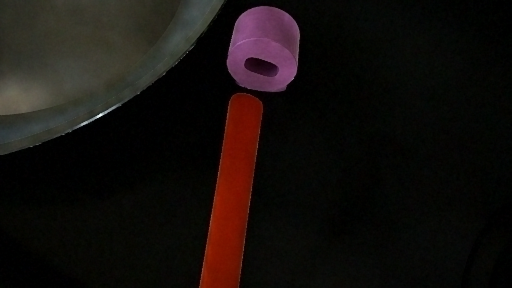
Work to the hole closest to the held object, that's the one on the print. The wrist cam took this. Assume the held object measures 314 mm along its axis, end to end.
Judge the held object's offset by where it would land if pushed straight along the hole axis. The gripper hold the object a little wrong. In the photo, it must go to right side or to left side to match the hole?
Right side

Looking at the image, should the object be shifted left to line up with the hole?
No

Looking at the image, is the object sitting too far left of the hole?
Yes

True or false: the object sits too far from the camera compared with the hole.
True
